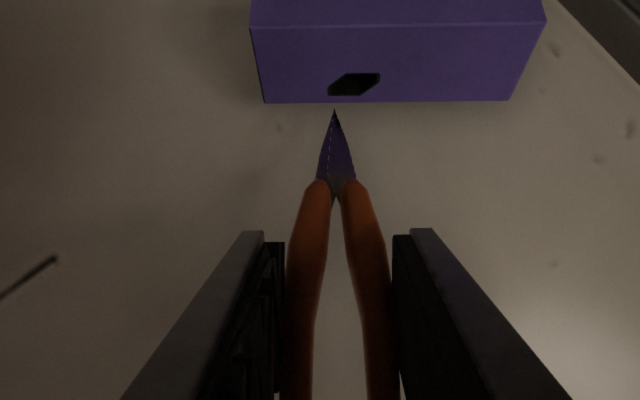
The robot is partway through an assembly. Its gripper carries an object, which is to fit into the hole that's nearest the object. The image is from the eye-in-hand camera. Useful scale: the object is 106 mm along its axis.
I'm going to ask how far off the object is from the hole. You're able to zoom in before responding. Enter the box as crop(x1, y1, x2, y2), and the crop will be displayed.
crop(240, 20, 440, 220)
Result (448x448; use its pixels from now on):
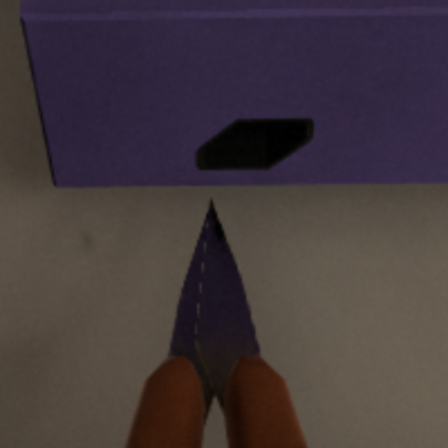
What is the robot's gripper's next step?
Tilt the object's back end 14° further from the camera, pivoting on its leading end. Move the object 4.8 mm to the right and 5.2 mm nearer to the camera. Then guide it straight in.
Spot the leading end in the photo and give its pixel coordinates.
[210, 203]
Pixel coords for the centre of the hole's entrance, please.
[253, 145]
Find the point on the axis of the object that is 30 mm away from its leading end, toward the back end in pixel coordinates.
[215, 407]
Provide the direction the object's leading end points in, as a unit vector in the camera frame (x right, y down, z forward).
[0.00, -0.75, 0.66]
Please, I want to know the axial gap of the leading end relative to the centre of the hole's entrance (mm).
3.6 mm
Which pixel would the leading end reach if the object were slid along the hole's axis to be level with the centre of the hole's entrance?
[210, 177]
